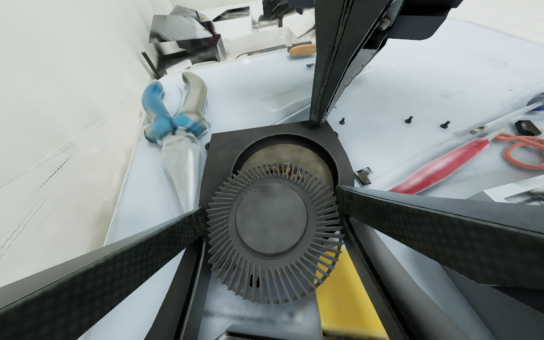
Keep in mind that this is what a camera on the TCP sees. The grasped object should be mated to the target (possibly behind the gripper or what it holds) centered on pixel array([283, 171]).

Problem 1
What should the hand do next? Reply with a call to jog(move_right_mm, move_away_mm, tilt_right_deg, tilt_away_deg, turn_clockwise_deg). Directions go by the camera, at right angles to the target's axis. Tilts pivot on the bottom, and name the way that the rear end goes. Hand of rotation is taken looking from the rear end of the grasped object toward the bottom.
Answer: jog(8.4, 28.0, 1, -1, 0)
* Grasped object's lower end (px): (272, 217)
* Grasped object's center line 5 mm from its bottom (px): (270, 214)
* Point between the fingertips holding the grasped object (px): (270, 210)
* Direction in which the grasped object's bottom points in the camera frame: [0.10, 0.56, 0.82]
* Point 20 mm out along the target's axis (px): (282, 148)
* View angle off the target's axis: 33°
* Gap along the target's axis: 6 mm
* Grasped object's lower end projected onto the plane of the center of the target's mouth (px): (273, 221)
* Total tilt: 1°
